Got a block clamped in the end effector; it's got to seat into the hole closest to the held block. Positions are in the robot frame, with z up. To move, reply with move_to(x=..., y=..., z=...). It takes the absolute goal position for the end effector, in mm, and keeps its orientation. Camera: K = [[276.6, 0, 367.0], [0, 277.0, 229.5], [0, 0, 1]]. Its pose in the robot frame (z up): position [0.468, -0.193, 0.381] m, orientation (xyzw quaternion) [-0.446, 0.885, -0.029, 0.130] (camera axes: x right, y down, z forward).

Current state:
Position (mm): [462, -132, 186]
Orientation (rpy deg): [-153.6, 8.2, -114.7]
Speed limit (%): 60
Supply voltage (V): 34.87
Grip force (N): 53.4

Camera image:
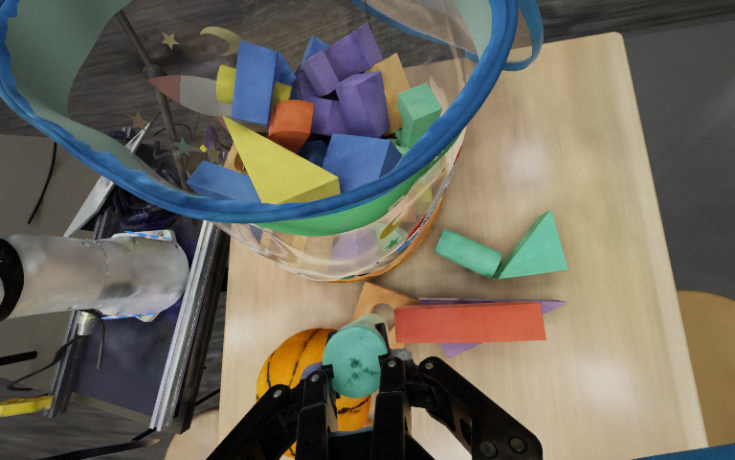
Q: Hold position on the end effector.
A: move_to(x=462, y=-132, z=186)
